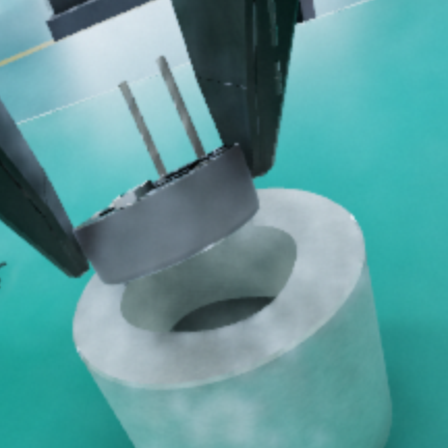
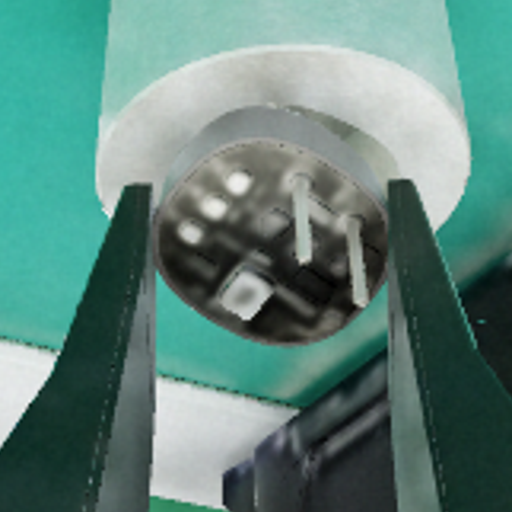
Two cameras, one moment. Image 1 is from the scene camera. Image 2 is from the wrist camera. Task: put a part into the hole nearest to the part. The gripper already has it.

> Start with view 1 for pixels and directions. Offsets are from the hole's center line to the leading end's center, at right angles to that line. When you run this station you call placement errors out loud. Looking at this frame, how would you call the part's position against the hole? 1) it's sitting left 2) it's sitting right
1
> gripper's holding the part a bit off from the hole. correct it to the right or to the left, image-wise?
to the right
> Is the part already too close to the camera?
No
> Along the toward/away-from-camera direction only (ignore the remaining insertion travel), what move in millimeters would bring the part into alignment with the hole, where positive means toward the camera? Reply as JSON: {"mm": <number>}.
{"mm": 2.4}
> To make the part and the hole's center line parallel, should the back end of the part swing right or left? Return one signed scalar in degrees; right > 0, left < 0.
3
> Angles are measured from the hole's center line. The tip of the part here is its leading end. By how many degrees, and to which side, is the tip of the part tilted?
3° to the right
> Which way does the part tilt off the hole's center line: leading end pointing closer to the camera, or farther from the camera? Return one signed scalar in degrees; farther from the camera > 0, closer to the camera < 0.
-23
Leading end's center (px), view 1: [180, 248]
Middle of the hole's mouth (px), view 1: [204, 276]
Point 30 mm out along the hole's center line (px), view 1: [135, 97]
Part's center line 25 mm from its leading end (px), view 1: [109, 93]
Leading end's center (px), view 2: [273, 200]
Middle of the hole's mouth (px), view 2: [285, 179]
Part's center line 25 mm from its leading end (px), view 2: [275, 320]
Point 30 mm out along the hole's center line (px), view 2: [295, 399]
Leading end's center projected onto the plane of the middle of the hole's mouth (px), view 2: [272, 167]
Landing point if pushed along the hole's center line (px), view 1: [190, 273]
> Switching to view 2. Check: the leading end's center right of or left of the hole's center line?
Left
